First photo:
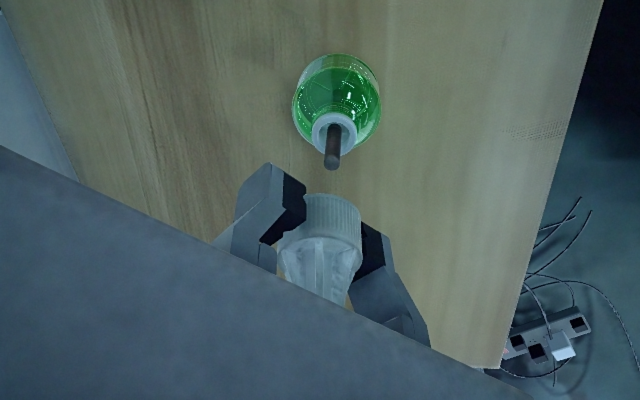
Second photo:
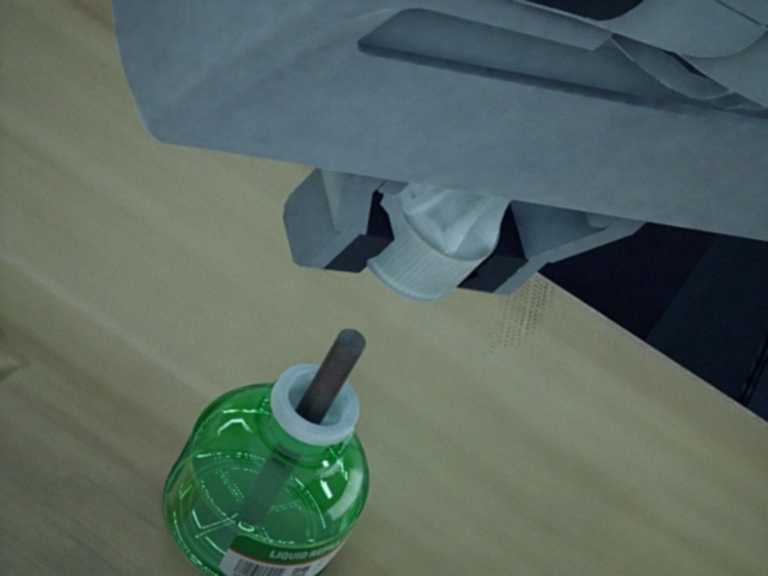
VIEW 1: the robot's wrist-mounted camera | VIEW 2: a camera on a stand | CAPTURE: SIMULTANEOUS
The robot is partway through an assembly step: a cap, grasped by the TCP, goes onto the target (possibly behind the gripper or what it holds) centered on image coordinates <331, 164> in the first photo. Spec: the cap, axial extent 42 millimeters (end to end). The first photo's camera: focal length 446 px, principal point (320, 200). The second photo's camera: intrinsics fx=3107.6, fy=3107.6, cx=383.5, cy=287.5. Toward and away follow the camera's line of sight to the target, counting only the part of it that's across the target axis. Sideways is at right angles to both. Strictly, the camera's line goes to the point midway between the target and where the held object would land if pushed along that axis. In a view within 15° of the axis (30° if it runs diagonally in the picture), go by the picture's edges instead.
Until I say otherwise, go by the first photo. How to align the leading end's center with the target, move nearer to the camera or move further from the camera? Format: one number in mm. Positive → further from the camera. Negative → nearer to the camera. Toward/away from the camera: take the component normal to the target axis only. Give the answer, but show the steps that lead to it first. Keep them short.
The first photo: leading end at (319, 220), target at (331, 164)
The second photo: leading end at (404, 246), target at (352, 339)
Let g be the gap along the axis, d the offset away from the first photo's camera, and s the offset to the right in the first photo
s ≈ -2.6 mm
In the first photo it looks 19.6 mm out along the axis: 0.52 g + 0.86 d + 0.01 s = 19.6
In the second photo it looks 23.4 mm out along the axis: 0.67 g - 0.15 d + 0.72 s = 23.4
Solving: g = 37.7 mm, d = 0.0 mm
=> 0.0

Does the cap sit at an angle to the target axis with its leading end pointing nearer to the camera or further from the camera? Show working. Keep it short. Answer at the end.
Leading end at (319, 220)
20 mm back along its center line: (319, 269)
If it were straight, that would be at (314, 260)
The difference has a component of 9.6 px further from the camera
At about 2.32 px/mm, that's 9.6 / 2.32 = 4.1 mm
Its tail end leans asin(4.1 / 20) = 12° that way, so its leading end points nearer to the camera
=> nearer

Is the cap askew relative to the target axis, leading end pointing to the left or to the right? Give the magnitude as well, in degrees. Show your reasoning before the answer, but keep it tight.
Leading end at (319, 220)
20 mm back along its center line: (319, 269)
If it were straight, that would be at (314, 260)
The difference has a component of 5.8 px to the right
At about 3.2 px/mm, that's 5.8 / 3.2 = 1.8 mm
Its tail end leans asin(1.8 / 20) = 5° that way, so its leading end points to the left
=> left, 5 deg

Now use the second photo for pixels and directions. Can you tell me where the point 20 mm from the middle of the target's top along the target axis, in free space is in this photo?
(382, 287)

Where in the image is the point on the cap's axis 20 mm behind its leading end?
(455, 199)

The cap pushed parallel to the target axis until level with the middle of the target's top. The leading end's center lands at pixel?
(347, 346)

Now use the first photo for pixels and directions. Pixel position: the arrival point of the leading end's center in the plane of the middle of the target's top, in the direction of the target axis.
(325, 164)
